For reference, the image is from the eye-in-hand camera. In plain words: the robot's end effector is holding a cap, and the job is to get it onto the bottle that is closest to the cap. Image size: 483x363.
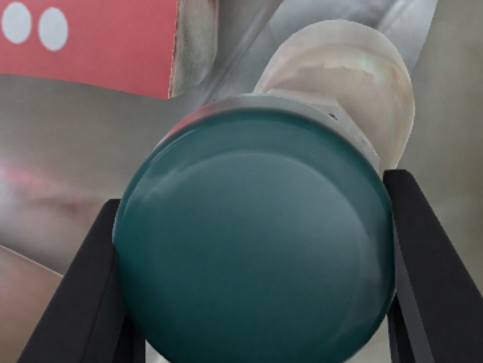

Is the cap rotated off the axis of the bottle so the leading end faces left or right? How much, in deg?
left, 1 degree
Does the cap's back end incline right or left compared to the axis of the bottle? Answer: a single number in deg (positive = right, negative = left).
+1
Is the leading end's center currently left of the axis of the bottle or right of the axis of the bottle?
left
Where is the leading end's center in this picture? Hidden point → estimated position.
[258, 214]
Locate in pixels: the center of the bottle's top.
[294, 183]
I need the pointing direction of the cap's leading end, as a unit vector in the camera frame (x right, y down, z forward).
[0.06, -0.13, 0.99]
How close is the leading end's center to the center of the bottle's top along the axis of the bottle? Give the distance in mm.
Can't tell exactly when looking along the axis: probably 18 to 34 mm. A side view would help.
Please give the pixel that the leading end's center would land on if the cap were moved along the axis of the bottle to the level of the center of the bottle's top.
[263, 181]
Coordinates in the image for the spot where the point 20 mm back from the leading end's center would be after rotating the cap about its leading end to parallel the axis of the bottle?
[252, 253]
